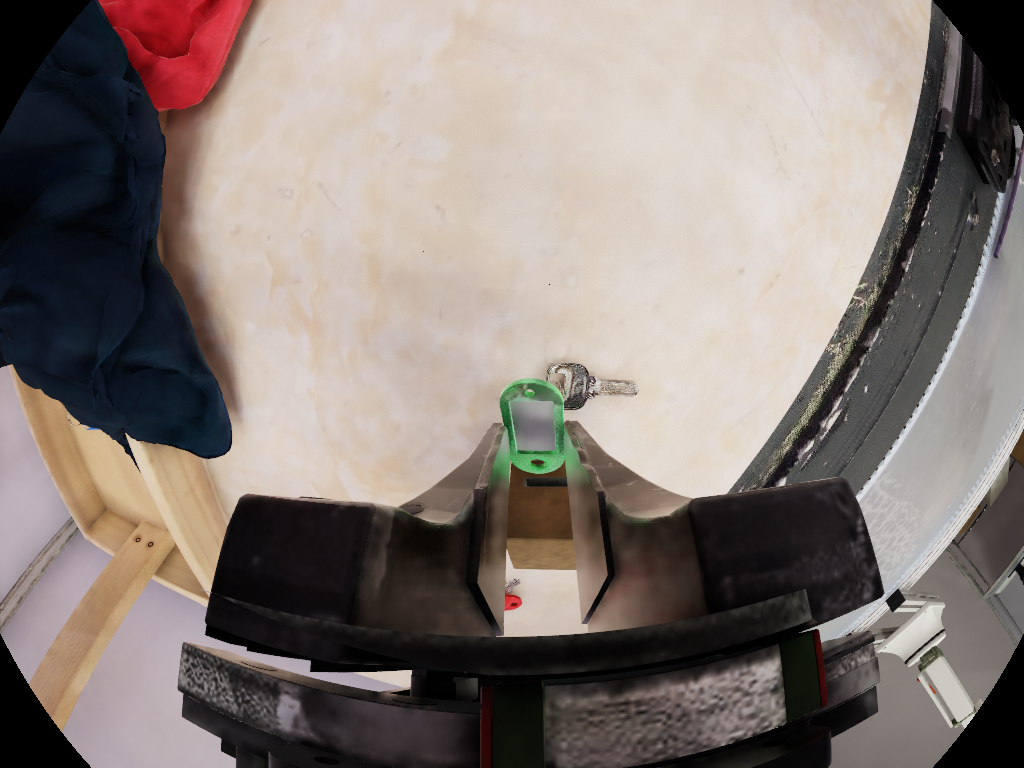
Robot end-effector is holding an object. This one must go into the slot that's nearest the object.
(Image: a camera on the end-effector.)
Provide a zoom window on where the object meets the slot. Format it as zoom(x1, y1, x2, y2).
zoom(460, 350, 630, 520)
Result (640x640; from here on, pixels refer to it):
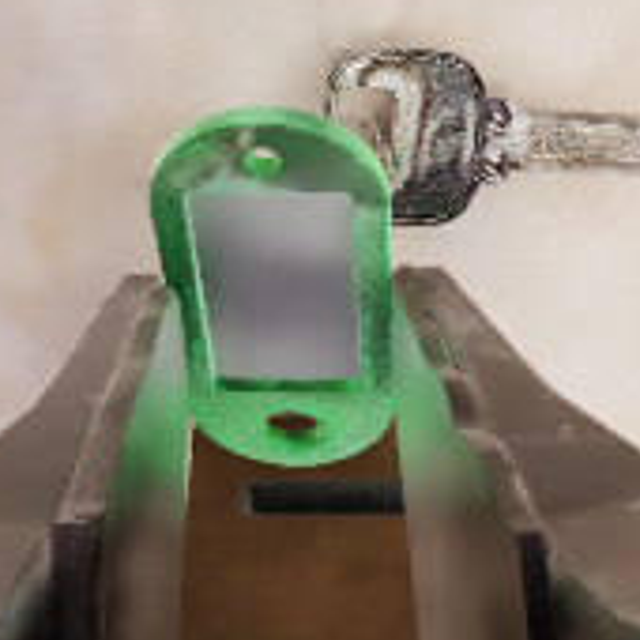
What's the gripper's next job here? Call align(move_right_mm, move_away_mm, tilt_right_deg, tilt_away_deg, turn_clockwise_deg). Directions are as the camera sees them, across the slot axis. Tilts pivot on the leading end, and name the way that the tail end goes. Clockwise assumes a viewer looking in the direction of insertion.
align(5.4, 4.0, 0, -4, -1)
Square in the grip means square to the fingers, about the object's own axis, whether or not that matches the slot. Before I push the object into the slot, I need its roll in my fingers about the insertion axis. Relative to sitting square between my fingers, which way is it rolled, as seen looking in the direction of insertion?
Clockwise
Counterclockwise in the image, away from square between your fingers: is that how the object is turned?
No
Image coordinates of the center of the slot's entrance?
(346, 497)
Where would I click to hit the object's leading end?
(295, 457)
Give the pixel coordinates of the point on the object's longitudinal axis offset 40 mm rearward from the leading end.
(267, 190)
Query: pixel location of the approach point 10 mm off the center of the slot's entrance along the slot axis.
(344, 452)
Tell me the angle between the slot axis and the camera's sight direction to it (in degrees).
31 deg
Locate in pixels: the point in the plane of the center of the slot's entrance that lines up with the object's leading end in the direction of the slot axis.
(304, 530)
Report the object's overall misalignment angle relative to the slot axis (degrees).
4 deg
